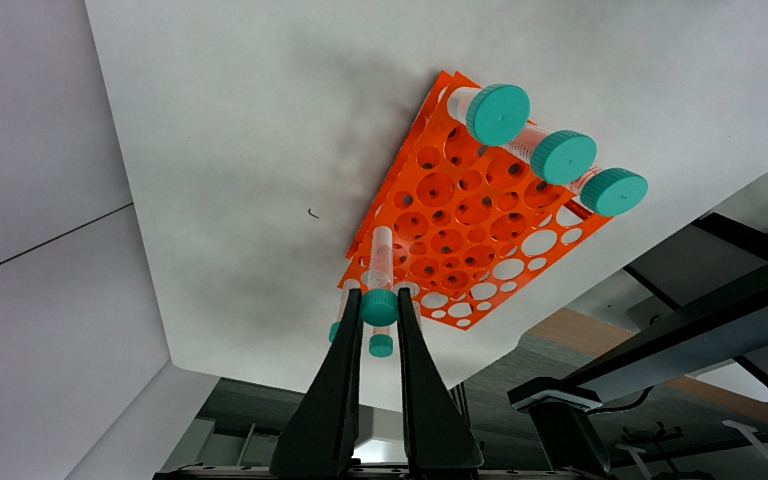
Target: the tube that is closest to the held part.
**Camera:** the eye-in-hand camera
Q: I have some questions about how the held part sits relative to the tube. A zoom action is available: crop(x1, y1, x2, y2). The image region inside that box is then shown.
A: crop(320, 250, 420, 350)
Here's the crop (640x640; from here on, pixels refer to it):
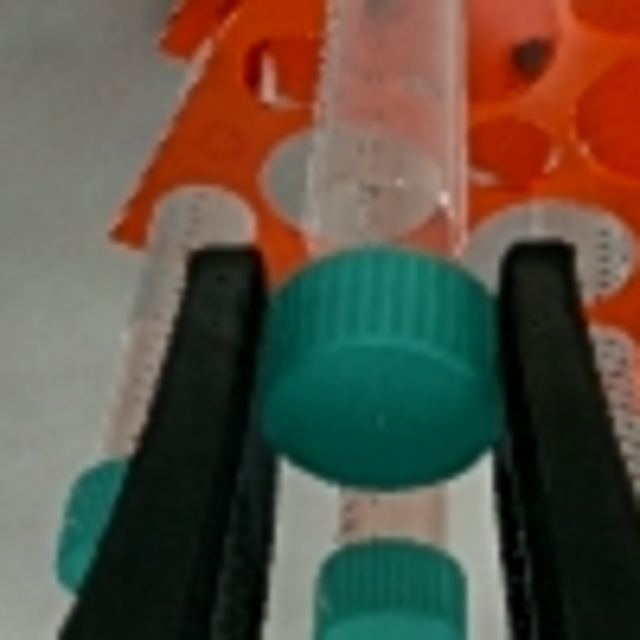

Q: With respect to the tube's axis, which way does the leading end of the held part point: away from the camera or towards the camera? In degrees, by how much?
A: 1° away

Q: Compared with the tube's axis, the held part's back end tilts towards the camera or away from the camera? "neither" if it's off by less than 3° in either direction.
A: neither

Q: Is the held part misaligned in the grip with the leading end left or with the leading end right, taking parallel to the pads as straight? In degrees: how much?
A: 1° right

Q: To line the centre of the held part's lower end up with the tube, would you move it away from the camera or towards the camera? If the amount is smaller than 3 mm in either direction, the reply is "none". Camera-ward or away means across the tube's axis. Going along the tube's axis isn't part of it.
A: Away

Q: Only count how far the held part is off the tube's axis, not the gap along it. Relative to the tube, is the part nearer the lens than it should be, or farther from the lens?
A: Nearer

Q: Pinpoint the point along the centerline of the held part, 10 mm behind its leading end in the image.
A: (379, 418)

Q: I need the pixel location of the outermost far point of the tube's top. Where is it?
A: (381, 288)

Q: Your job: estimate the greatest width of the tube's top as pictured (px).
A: 163

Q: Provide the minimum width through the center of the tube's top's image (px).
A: 110

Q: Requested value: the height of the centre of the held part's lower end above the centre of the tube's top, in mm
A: 15.7

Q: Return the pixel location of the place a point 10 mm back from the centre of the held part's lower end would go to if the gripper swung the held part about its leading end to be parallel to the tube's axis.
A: (380, 419)

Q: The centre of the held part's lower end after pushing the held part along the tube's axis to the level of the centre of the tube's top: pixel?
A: (391, 196)
